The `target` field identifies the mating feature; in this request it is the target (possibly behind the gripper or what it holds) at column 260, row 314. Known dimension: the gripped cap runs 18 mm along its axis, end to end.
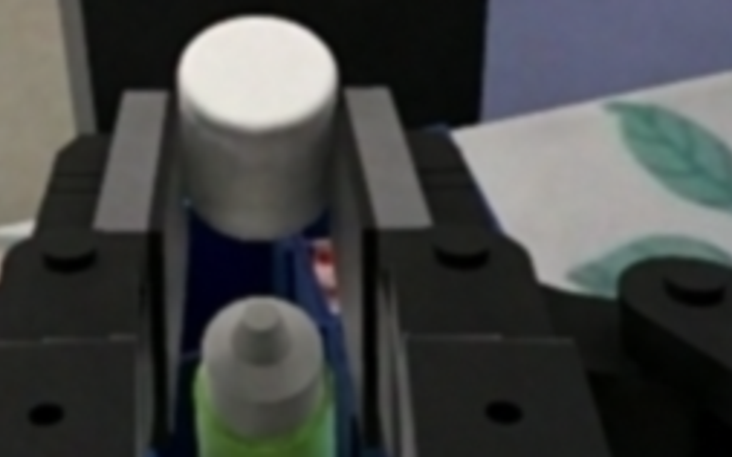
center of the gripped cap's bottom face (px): (258, 180)
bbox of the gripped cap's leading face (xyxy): [183, 124, 333, 241]
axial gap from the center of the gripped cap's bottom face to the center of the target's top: 19.5 mm

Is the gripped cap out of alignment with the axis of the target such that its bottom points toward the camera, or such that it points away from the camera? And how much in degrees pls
away, 1°

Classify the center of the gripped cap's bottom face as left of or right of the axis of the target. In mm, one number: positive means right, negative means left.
0.5

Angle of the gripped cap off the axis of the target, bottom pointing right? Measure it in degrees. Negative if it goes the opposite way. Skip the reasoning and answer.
-2

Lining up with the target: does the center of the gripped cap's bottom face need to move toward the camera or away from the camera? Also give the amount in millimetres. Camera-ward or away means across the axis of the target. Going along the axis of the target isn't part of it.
toward, 3.6 mm
